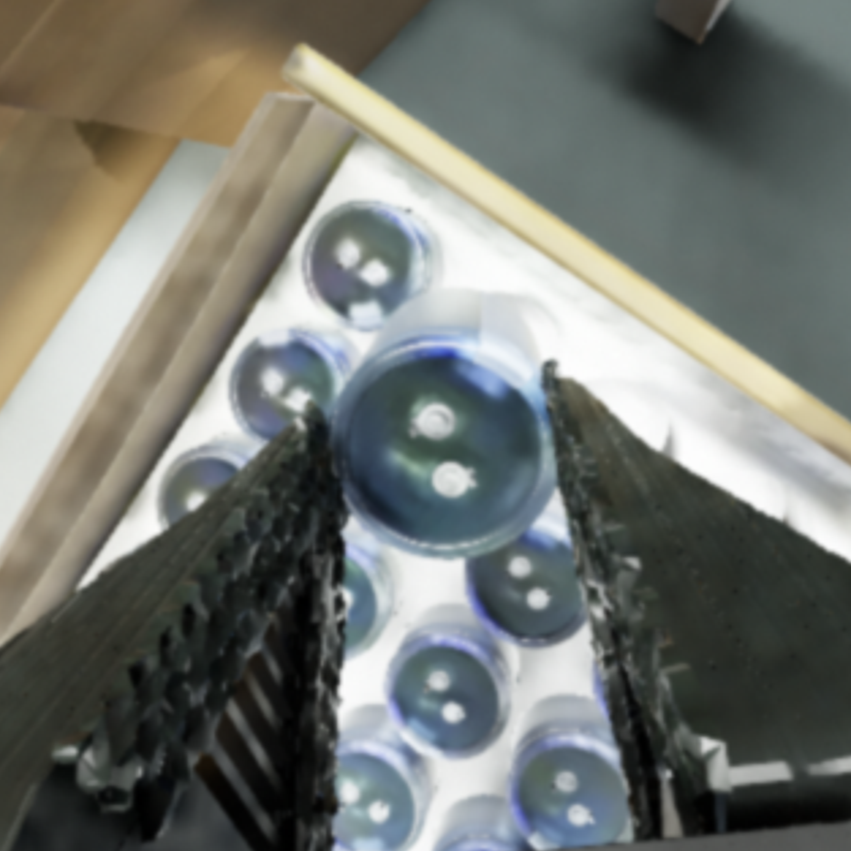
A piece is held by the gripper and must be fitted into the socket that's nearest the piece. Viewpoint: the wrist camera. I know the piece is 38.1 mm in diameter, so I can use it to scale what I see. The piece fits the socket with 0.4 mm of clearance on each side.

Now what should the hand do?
Swing the piece's rear end 8 degrees left and 8 degrees toward the top of the picture, pivoting on its leading end. Shift the piece 0.0014 m right and 0.0033 m toward the bottom of the picture. Then push it straight in.
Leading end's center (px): x=456, y=369
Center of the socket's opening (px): x=496, y=355
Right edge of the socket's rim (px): x=562, y=356
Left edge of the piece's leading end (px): x=372, y=370
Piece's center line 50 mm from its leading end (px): x=443, y=453
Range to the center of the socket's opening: 22.7 cm
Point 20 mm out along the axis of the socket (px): x=488, y=363
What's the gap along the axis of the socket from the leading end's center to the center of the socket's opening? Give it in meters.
Can't tell exactly when looking along the axis: probably 0.0490 to 0.0720 m. A look from the side would help.
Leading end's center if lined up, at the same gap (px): x=462, y=384
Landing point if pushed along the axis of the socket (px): x=492, y=344
